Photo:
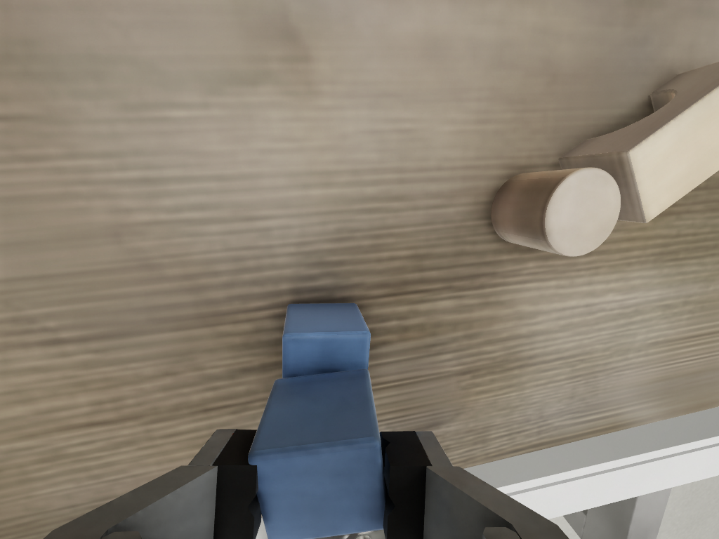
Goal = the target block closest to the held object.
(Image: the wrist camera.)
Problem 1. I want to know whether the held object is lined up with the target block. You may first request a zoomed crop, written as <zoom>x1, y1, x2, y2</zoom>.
<zoom>220, 280, 460, 520</zoom>
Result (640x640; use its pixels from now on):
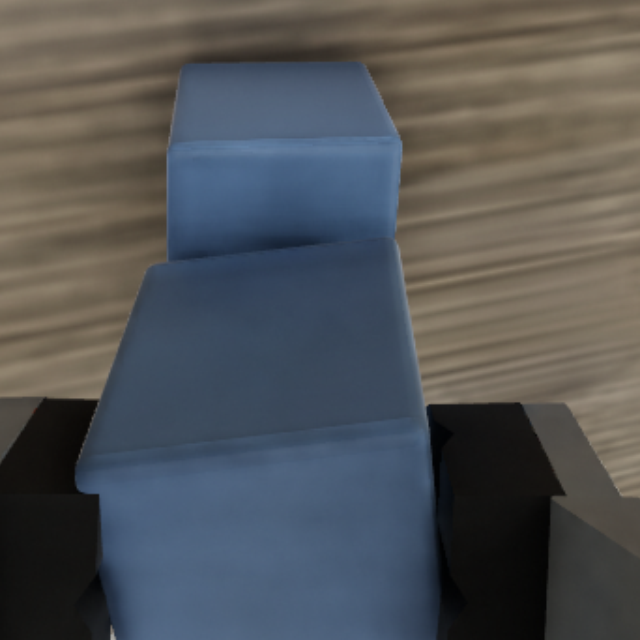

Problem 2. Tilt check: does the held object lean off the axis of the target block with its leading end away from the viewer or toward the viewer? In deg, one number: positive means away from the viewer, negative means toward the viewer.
0

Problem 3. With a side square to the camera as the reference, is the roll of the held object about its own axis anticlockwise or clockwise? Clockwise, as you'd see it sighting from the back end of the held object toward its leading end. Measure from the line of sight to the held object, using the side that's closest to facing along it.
Anticlockwise

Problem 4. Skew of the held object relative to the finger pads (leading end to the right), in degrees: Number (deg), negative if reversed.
0

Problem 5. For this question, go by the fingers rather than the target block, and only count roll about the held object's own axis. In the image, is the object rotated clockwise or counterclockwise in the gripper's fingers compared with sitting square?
counterclockwise

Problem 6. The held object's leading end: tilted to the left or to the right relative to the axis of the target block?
Right

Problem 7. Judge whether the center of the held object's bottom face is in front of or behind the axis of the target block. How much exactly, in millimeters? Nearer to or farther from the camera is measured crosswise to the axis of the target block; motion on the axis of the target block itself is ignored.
9.2 mm behind

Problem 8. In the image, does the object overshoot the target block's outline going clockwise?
No.

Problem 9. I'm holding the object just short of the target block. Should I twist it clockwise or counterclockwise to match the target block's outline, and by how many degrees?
Clockwise, 9 degrees.

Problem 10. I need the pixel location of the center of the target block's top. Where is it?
(284, 253)

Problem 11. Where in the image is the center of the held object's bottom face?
(286, 344)

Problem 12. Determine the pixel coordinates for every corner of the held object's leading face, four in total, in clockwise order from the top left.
(142, 259), (397, 229), (417, 421), (183, 449)

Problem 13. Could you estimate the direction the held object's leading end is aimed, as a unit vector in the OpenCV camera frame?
[-0.05, -0.27, 0.96]

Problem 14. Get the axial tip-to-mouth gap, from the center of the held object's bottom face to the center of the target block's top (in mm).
4.7

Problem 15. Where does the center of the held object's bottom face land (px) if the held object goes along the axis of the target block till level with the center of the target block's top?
(283, 317)

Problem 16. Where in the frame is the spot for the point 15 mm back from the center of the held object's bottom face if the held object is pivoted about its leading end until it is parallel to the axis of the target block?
(296, 450)
